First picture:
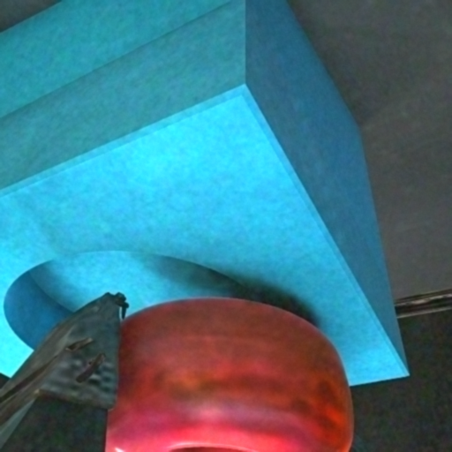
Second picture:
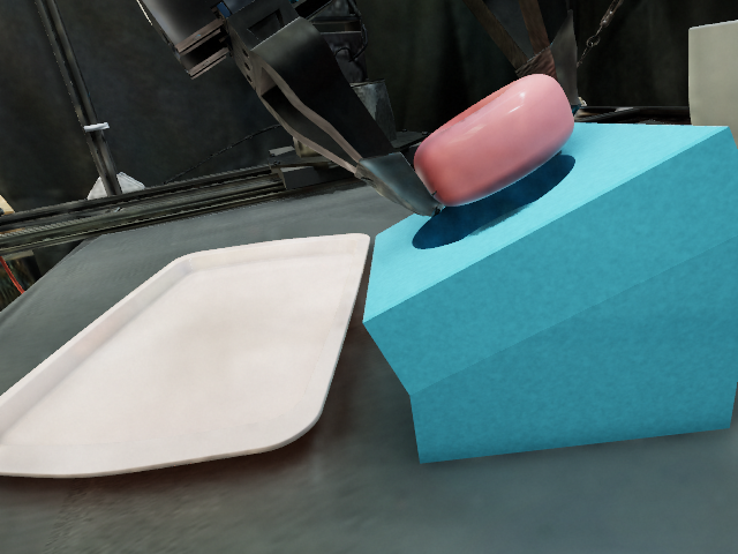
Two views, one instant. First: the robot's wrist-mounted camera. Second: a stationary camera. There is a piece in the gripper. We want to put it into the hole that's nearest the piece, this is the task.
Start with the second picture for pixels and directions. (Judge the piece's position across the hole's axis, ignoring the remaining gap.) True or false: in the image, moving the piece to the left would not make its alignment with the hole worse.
True
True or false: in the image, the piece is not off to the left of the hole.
True
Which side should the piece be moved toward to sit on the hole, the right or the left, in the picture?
left
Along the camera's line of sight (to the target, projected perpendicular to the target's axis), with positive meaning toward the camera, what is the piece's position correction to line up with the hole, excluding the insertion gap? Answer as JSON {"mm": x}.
{"mm": 15.9}
